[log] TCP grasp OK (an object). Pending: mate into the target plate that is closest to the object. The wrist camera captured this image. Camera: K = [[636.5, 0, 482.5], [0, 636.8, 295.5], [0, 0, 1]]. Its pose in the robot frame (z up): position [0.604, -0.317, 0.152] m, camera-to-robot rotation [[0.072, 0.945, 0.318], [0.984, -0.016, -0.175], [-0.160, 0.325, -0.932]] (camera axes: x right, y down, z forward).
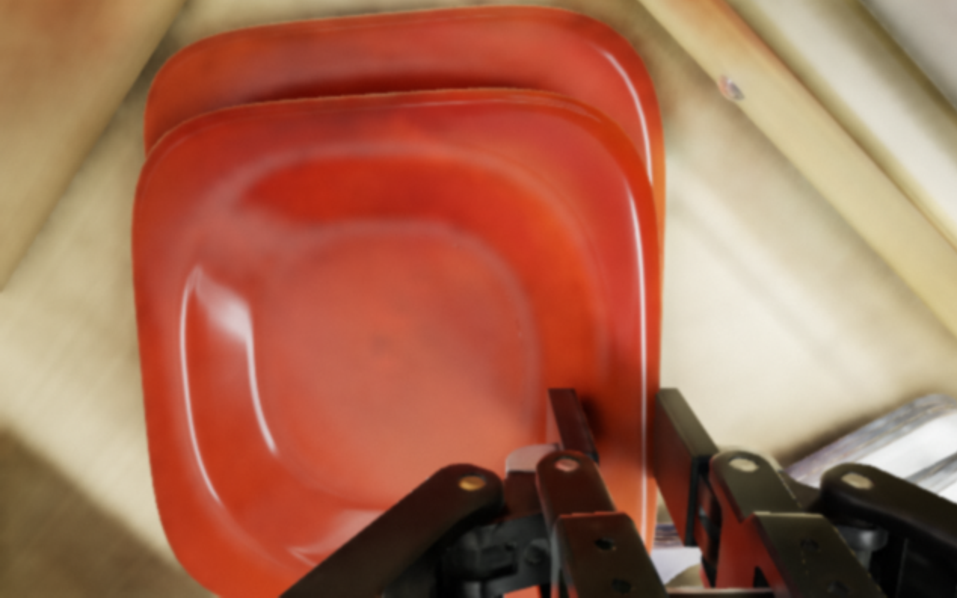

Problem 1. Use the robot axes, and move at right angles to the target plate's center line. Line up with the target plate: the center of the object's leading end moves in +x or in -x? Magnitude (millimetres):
17.7 mm -x
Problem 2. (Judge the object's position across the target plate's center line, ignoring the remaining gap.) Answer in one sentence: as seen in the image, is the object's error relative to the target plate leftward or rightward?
Its error is rightward.
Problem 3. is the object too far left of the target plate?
no
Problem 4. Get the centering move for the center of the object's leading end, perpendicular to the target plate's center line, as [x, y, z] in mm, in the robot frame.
[-17.7, -0.5, 0.0]
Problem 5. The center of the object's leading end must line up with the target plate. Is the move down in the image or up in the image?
up
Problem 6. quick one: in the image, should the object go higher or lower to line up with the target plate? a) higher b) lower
a
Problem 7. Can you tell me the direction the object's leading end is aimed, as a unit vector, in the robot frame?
[0.20, 0.03, -0.98]
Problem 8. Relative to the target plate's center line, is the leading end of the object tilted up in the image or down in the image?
down
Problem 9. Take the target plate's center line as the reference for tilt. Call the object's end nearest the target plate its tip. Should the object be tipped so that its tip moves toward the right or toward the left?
Its tip should move toward the left.
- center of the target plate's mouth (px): (397, 293)
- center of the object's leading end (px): (392, 365)
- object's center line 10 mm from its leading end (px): (380, 374)
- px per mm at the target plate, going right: 3.1
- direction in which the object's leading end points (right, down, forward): [0.21, -0.13, 0.97]
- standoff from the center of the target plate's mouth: 14.2 mm
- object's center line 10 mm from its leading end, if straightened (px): (382, 381)
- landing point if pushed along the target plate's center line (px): (405, 346)
